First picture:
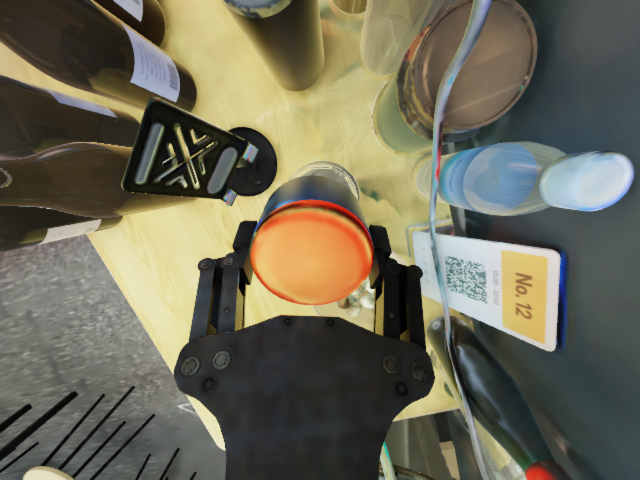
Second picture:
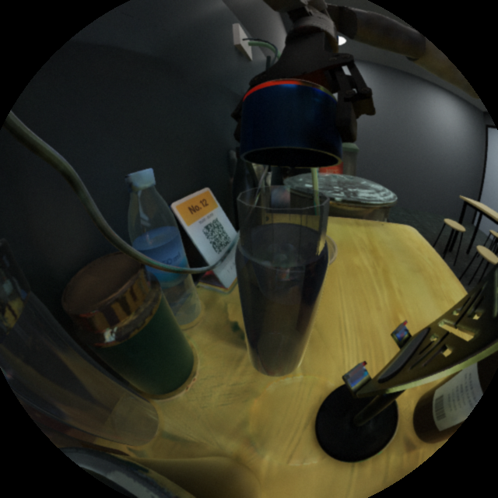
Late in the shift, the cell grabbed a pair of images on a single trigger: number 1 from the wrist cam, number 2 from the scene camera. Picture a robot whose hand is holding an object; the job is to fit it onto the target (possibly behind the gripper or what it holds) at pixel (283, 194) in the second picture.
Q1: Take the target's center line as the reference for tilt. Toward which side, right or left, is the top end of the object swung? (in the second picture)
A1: right
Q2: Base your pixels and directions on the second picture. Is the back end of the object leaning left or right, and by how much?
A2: Right, 2°
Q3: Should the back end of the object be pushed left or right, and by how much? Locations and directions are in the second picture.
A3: Left, 2°
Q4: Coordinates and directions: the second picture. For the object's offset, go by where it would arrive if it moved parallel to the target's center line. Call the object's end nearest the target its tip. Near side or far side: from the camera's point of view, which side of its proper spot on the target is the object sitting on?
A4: Far side
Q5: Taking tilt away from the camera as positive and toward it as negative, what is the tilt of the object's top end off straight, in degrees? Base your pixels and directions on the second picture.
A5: +16°
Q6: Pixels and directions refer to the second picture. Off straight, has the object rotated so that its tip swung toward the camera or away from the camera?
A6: Toward the camera
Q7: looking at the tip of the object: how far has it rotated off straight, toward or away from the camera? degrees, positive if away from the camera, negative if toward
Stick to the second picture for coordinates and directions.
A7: -16°
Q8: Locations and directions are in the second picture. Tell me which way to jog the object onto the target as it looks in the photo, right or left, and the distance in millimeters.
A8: Left, 5.0 millimeters
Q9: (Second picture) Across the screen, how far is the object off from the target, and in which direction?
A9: 5.0 mm to the right
